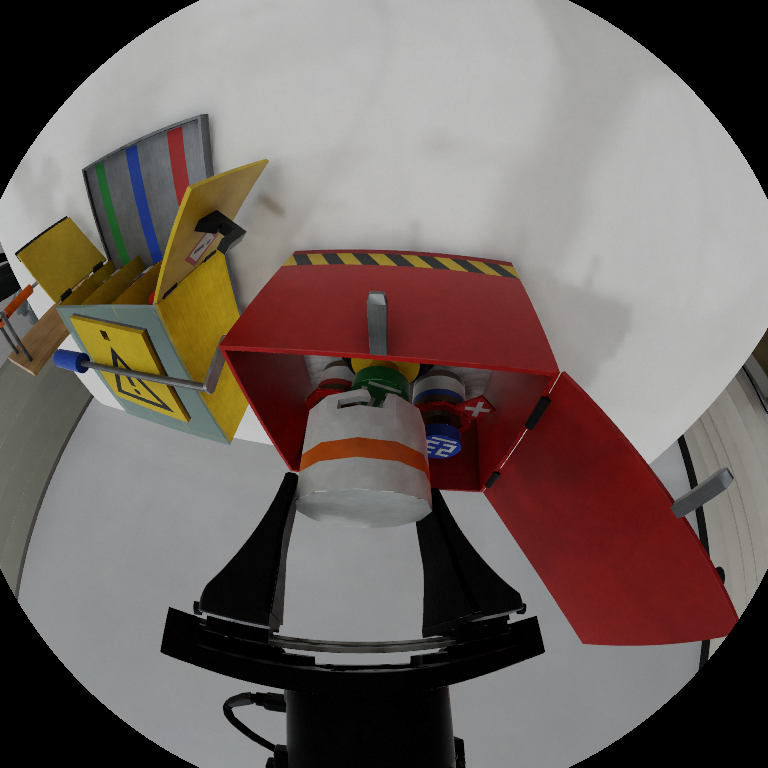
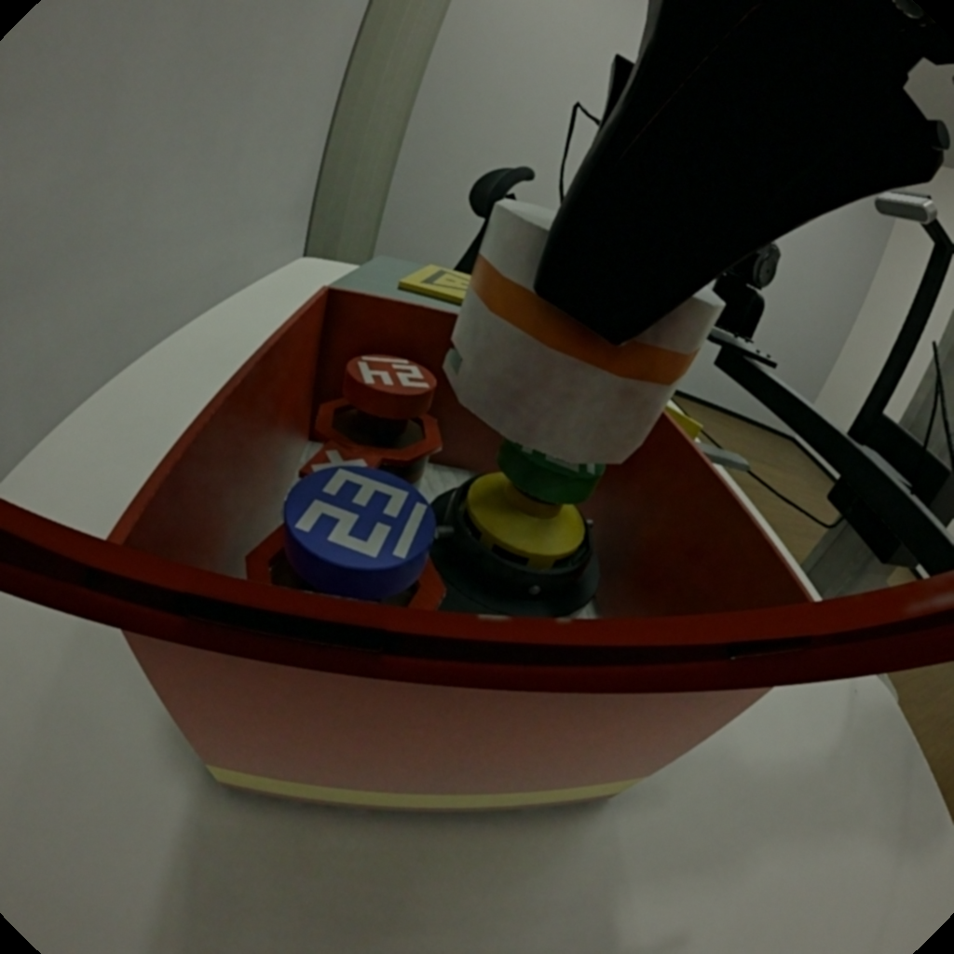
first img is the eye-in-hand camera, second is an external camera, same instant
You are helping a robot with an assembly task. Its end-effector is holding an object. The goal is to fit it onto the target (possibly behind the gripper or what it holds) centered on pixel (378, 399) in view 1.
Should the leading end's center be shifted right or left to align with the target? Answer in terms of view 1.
Right
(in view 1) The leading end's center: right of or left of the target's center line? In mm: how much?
4 mm left
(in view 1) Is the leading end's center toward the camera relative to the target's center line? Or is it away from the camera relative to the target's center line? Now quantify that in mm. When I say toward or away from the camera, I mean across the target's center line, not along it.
8 mm away
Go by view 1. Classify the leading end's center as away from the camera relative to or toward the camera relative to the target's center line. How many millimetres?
8 mm away
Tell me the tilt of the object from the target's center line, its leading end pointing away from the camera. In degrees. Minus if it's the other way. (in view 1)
1
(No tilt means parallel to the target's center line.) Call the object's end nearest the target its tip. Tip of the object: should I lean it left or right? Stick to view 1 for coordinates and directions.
Right.
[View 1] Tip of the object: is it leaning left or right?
Left.
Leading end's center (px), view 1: [365, 426]
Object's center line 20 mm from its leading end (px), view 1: [364, 459]
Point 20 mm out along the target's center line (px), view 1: [373, 430]
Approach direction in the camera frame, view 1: [0.13, -0.74, 0.66]
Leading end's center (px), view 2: [547, 392]
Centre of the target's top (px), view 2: [556, 445]
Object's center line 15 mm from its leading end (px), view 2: [566, 350]
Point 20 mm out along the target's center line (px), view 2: [581, 388]
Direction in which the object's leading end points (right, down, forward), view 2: [-0.29, 0.71, 0.65]
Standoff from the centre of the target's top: 14 mm
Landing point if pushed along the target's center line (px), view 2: [531, 431]
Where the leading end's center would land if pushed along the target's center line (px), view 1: [369, 406]
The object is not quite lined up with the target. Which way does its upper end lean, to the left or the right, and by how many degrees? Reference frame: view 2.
To the right, 3°
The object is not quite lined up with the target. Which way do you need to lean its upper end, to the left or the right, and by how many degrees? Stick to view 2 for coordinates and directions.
To the left, 3°
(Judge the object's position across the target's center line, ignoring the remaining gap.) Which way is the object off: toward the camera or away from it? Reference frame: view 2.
Away from the camera, 2 mm.
